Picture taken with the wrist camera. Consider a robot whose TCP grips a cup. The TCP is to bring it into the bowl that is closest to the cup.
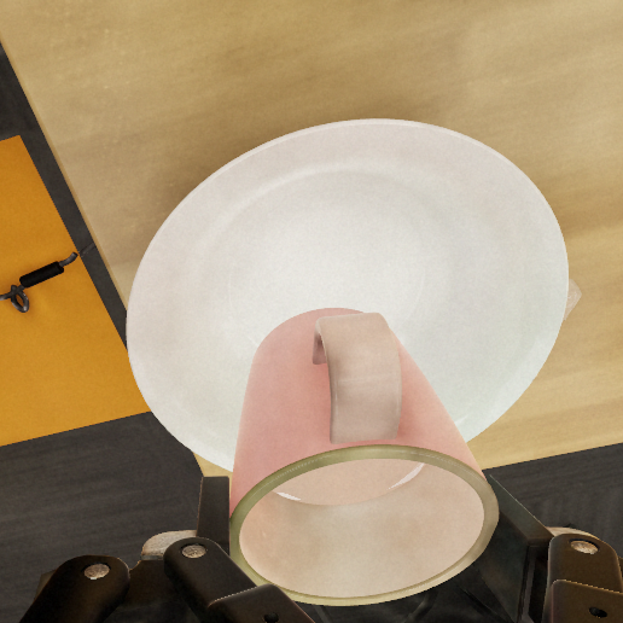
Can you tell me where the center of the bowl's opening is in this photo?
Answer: (343, 347)
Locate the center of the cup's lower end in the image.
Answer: (325, 367)
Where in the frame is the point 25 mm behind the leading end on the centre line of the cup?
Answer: (336, 421)
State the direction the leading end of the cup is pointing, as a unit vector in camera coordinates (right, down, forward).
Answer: [-0.02, -0.66, 0.75]
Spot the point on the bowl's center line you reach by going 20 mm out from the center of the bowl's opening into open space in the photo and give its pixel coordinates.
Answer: (353, 382)
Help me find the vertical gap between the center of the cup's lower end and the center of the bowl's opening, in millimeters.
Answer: 22.1
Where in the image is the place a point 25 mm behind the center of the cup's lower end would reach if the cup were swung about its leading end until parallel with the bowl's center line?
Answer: (337, 419)
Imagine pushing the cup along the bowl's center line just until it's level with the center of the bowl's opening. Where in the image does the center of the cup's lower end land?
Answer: (316, 329)
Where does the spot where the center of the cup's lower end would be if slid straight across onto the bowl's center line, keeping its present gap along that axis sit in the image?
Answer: (354, 386)
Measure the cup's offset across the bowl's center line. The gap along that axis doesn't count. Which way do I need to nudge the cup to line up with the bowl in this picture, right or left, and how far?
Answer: Right, 7.6 mm
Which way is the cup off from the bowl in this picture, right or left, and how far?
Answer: Left, 7.6 mm
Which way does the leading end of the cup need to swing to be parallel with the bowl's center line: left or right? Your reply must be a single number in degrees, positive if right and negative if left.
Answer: -1
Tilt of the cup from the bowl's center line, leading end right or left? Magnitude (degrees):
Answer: 1° right
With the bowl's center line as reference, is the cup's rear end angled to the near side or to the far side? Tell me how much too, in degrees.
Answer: 1° to the far side
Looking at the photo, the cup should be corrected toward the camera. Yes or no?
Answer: No
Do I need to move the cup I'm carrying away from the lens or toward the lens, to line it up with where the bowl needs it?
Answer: I need to move it away from the lens.
